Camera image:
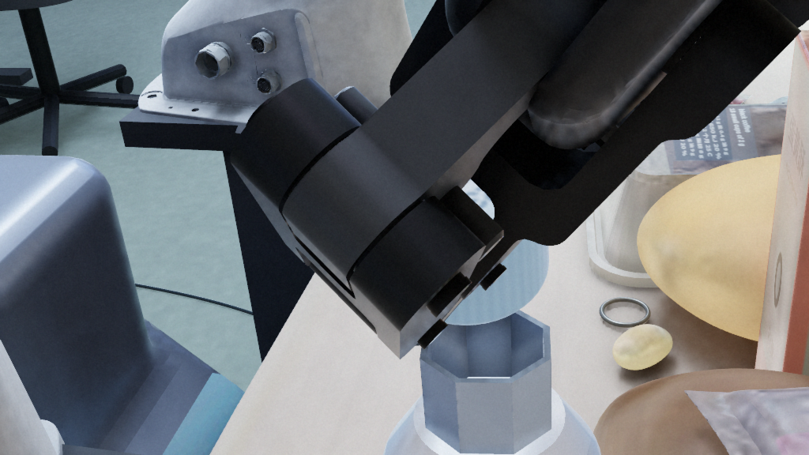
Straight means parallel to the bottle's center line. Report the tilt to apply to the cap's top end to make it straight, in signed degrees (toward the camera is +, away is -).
-15°
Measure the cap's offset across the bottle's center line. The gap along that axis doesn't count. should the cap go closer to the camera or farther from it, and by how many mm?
closer to the camera, 12 mm
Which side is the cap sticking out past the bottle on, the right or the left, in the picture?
left
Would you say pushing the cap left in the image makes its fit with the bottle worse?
Yes
